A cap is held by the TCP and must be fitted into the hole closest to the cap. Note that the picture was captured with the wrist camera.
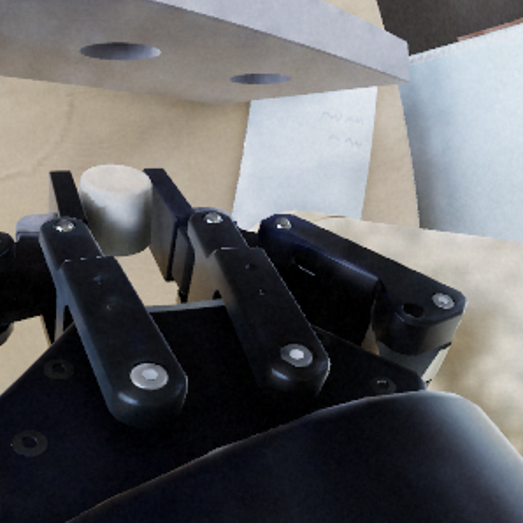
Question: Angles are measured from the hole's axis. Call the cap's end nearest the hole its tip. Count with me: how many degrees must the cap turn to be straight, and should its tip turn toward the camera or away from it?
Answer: 23 degrees, away from the camera.
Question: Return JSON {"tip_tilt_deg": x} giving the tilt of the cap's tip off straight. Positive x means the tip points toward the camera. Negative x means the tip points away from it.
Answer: {"tip_tilt_deg": 23}
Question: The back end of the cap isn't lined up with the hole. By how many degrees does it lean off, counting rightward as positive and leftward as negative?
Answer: -3°
